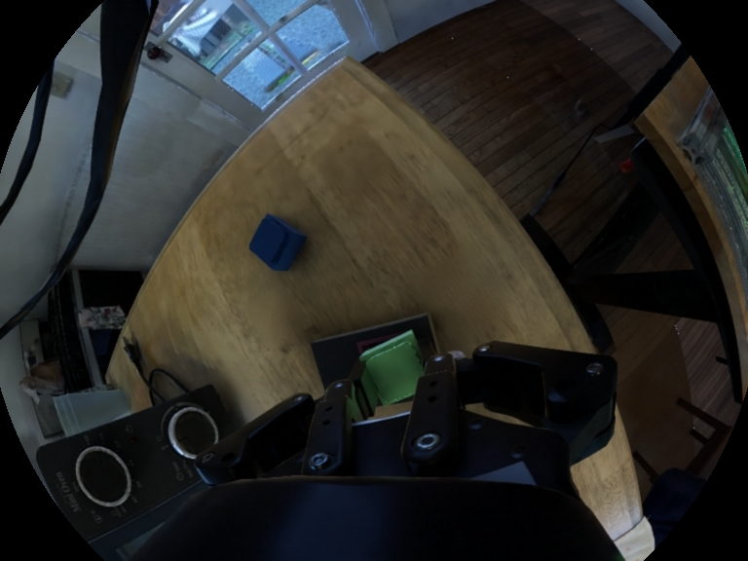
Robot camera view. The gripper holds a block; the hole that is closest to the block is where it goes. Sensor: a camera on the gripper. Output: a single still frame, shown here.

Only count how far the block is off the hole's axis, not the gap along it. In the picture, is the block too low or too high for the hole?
It's too high in the picture.
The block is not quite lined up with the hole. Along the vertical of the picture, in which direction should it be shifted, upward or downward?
Downward
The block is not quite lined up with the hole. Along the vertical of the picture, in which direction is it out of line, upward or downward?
Upward
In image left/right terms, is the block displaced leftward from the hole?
No
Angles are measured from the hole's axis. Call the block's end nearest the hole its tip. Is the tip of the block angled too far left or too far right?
Too far left
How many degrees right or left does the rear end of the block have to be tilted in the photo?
8° left.
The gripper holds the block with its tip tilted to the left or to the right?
The tip is tilted to the left.
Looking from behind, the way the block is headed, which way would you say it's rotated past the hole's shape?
Counterclockwise.
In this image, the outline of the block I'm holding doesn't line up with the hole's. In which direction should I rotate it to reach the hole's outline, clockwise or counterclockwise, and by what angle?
Clockwise, 11°.
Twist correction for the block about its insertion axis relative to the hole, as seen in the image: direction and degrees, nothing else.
clockwise 11°
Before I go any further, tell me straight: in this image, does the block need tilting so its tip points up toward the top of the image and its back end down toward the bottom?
Yes
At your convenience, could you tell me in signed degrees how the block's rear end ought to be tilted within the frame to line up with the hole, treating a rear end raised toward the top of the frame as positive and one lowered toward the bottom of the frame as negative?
-5°
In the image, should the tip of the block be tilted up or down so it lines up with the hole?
up
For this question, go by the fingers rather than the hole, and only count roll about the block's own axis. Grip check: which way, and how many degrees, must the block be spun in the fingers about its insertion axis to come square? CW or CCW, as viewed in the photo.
CW 9°
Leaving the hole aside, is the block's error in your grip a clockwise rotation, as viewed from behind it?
No
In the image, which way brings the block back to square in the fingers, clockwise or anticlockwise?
clockwise
